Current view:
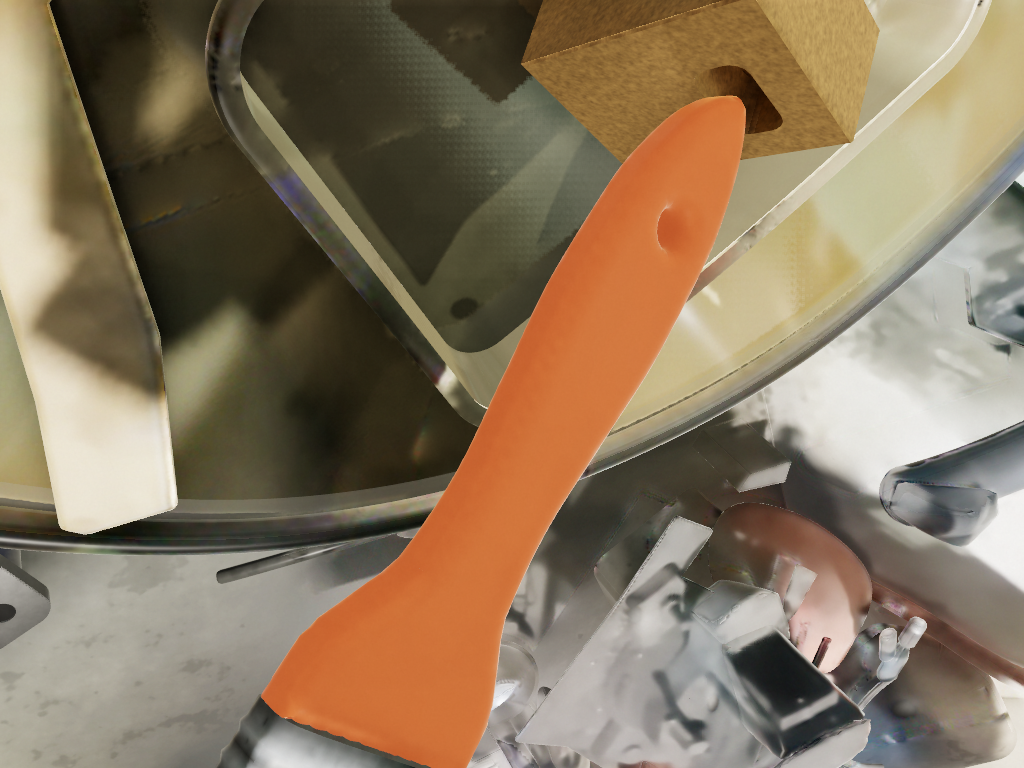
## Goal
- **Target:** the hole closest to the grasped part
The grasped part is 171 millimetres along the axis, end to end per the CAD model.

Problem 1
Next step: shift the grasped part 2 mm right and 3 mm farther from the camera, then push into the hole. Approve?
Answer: Not yet. Swing the grasped part's back end 12° right and 2° farther from the camera, pivoting on its leading end. Then make that move, and guide it straight in.
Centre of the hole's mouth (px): (738, 101)
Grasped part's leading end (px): (728, 101)
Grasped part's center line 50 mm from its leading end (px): (584, 355)
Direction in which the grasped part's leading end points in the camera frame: [0.49, -0.84, 0.23]
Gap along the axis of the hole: 3 mm
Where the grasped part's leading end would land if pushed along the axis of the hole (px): (731, 88)
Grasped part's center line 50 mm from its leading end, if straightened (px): (648, 384)
